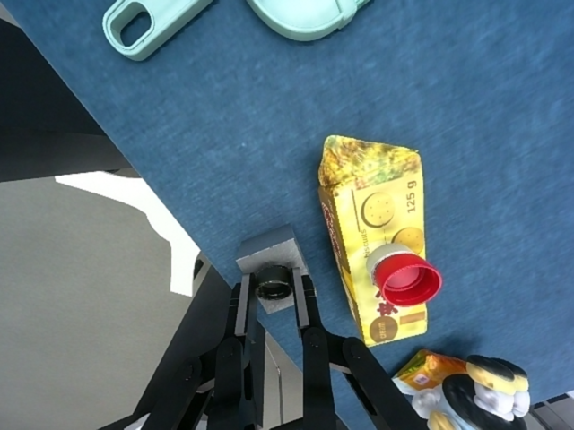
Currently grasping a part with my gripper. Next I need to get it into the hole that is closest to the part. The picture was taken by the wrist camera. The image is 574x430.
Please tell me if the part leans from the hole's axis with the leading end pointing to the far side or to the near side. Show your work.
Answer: If it were straight, the part would be seen about 40° from end-on
It's seen about 59° from end-on
Its rear end leans 59 - 40 = 19° to the far side, so its leading end points to the near side
Answer: Near side
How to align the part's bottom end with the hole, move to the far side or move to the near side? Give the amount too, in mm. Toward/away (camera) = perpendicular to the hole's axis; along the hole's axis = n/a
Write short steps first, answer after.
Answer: Leading end at (273, 276), hole at (276, 279)
Gap along the axis ≈ 5.8 mm
Pushed straight in, it lands at (273, 271)
Its miss has a component of 8.8 px to the near side
Scale that way ≈ 1.02 px/mm
Offset = 8.8 / 1.02 = 8.6 mm
Answer: 8.6 mm to the far side
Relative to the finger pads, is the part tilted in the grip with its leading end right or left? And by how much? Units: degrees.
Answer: 0°
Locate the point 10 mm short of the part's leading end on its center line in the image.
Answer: (273, 289)
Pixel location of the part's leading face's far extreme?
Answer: (273, 285)
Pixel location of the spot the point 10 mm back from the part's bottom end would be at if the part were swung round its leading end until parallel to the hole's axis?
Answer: (273, 286)
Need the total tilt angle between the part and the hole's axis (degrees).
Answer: 19
